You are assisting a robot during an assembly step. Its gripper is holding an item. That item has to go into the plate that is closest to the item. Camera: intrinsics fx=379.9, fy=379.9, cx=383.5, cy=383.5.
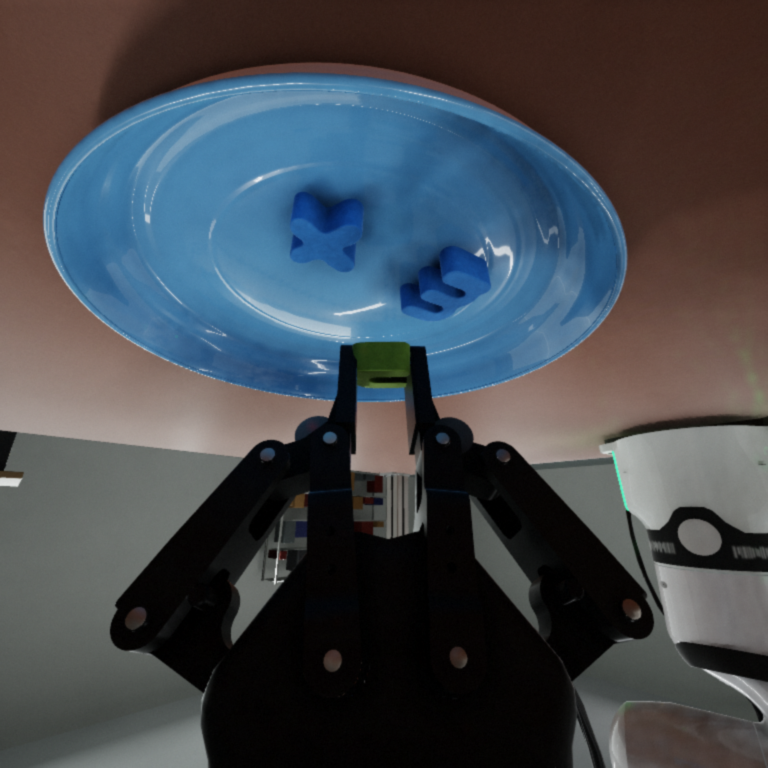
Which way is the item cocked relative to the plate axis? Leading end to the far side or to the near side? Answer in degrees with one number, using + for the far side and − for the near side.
-1
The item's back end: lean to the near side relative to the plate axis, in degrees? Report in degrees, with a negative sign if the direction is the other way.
-1
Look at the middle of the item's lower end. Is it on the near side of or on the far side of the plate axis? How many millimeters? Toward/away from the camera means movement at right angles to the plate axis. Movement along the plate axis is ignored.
near side, 3 mm
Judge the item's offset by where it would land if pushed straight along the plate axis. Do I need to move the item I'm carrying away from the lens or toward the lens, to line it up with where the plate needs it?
I need to move it away from the lens.
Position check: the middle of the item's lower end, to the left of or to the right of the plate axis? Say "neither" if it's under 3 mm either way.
right
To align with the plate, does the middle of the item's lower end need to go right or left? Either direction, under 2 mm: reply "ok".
left
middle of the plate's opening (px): (351, 335)
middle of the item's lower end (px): (382, 352)
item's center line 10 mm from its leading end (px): (381, 375)
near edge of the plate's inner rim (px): (338, 92)
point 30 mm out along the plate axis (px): (348, 403)
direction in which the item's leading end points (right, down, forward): [0.01, -0.95, 0.31]
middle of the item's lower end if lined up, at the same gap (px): (350, 354)
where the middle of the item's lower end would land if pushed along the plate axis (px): (382, 333)
